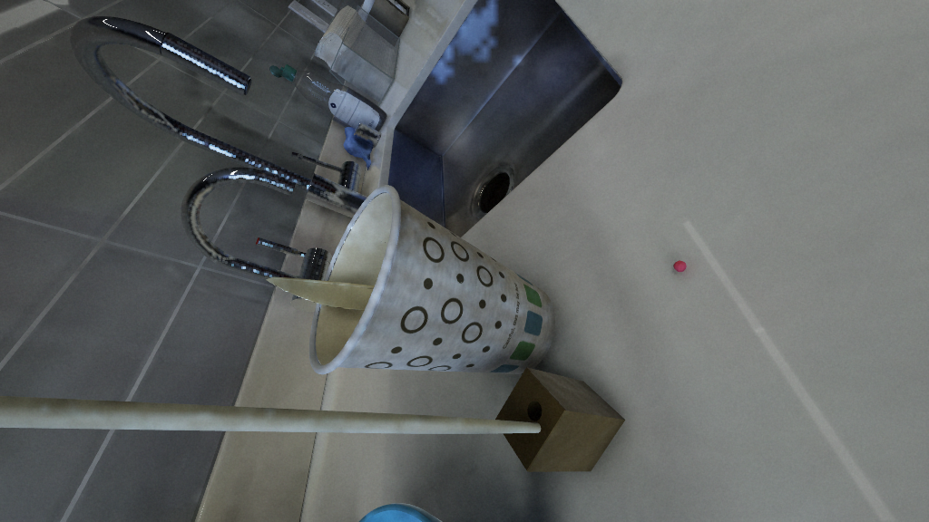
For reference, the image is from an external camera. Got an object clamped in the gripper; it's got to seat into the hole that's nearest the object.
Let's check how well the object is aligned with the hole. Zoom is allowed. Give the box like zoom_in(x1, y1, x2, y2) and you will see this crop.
zoom_in(480, 370, 580, 470)
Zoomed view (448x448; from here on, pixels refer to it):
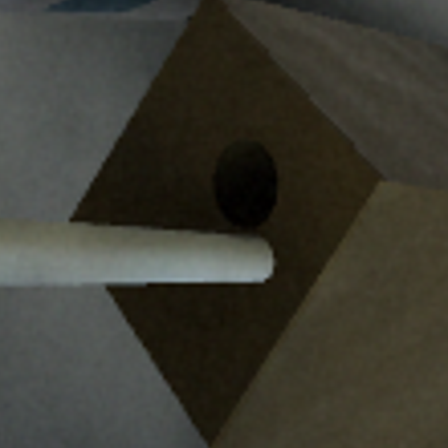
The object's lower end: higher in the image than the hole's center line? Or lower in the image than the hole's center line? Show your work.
Leading end at [262, 258], hole at [245, 183]
Gap along the axis ≈ 3.3 mm
Pushed straight in, it lands at [288, 261]
Its miss has a component of 72.7 px down in the image
Scale that way ≈ 12.63 px/mm
Offset = 72.7 / 12.63 = 5.8 mm
=> Lower
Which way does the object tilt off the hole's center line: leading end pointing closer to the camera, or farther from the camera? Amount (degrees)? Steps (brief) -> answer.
Leading end at [262, 258]
10 mm back along its center line: [171, 256]
If it were straight, that would be at [179, 250]
The difference has a component of 8.8 px farther from the camera
At about 9.34 px/mm, that's 8.8 / 9.34 = 0.9 mm
Its rear end leans asin(0.9 / 10) = 5° that way, so its leading end points closer to the camera
=> Closer, 5 degrees
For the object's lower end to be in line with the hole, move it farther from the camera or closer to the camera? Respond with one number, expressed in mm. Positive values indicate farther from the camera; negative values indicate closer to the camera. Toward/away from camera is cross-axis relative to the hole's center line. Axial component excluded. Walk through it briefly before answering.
Leading end at [262, 258], hole at [245, 183]
Gap along the axis ≈ 3.3 mm
Pushed straight in, it lands at [288, 261]
Its miss has a component of 44.9 px closer to the camera
Scale that way ≈ 9.12 px/mm
Offset = 44.9 / 9.12 = 4.9 mm
=> 4.9
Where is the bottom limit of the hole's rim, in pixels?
[243, 229]
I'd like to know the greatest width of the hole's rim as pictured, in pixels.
91 px
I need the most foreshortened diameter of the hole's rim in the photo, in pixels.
65 px
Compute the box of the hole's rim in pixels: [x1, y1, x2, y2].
[213, 138, 278, 229]
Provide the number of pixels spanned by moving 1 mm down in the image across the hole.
12.2
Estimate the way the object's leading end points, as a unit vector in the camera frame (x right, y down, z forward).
[0.84, 0.27, 0.47]
